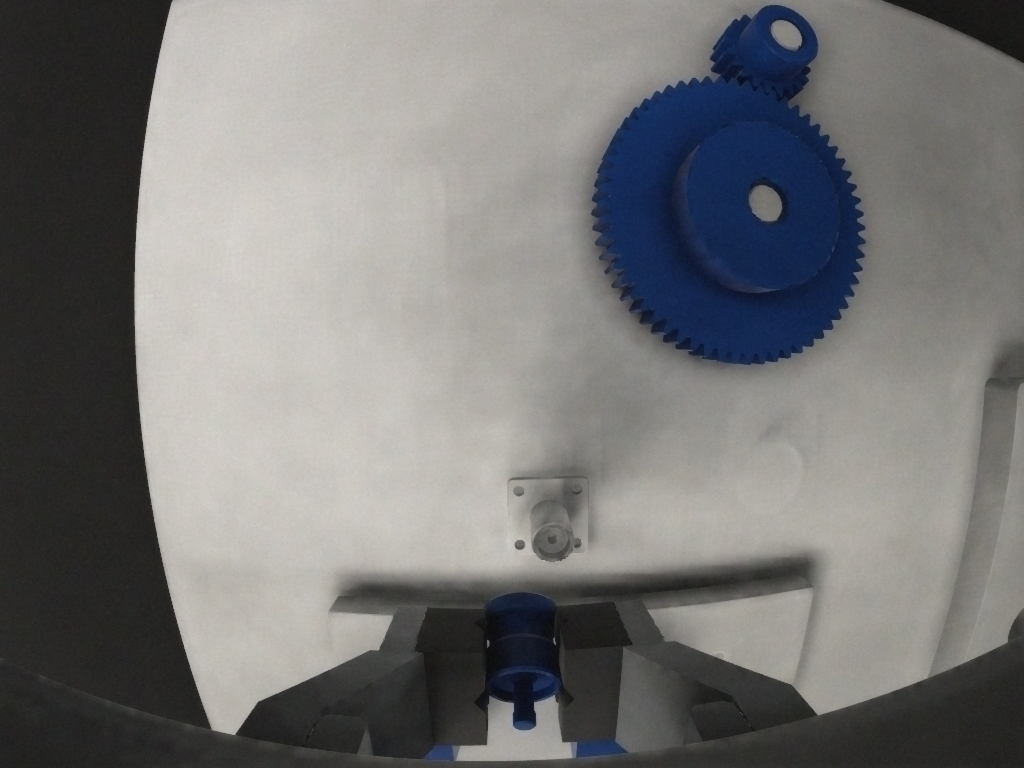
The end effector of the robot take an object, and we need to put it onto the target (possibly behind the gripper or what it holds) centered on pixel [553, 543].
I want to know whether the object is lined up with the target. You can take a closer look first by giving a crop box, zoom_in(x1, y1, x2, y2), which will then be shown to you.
zoom_in(360, 428, 700, 768)
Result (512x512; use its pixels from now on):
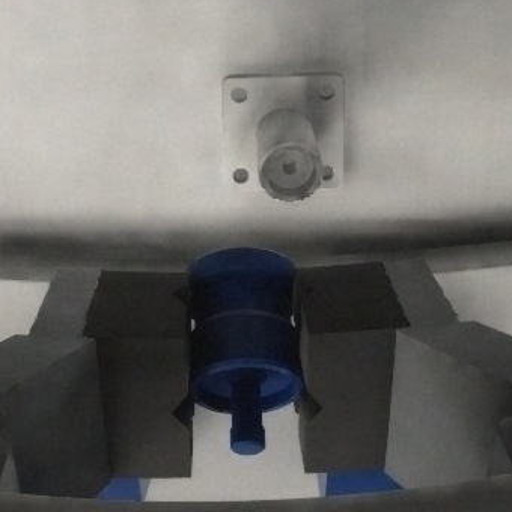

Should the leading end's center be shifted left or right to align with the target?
right

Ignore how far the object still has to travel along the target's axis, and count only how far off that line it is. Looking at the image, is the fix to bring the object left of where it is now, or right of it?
The fix is to bring it right.

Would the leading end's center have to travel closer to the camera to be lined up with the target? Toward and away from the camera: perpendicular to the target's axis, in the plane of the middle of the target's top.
yes

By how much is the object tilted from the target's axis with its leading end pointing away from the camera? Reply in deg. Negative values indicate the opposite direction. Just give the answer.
-24

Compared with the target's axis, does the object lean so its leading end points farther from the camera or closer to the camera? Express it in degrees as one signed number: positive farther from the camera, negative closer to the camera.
-24

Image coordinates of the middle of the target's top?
[291, 173]

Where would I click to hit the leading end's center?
[241, 280]

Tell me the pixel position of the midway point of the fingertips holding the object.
[241, 316]

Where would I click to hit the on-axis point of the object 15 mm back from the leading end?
[245, 393]

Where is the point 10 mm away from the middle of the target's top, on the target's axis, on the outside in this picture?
[297, 206]

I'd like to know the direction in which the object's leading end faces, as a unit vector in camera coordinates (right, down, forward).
[-0.02, -0.49, 0.87]

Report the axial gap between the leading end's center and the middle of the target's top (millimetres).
12

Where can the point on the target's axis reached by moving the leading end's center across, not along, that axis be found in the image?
[299, 215]

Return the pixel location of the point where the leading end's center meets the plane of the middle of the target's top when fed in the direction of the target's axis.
[239, 232]
